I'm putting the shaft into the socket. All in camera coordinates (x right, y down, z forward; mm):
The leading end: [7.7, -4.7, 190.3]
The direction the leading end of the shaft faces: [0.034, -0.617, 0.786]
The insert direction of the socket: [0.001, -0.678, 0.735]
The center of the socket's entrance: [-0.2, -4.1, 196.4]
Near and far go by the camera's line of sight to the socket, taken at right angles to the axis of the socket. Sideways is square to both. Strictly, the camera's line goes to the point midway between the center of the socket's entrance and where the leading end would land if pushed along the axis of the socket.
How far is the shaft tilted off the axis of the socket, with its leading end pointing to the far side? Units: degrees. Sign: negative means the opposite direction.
5
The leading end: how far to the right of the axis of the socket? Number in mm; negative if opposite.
8
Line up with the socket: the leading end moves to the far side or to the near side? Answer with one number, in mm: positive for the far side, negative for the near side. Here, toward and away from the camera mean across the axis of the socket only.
4
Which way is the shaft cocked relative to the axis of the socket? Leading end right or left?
right
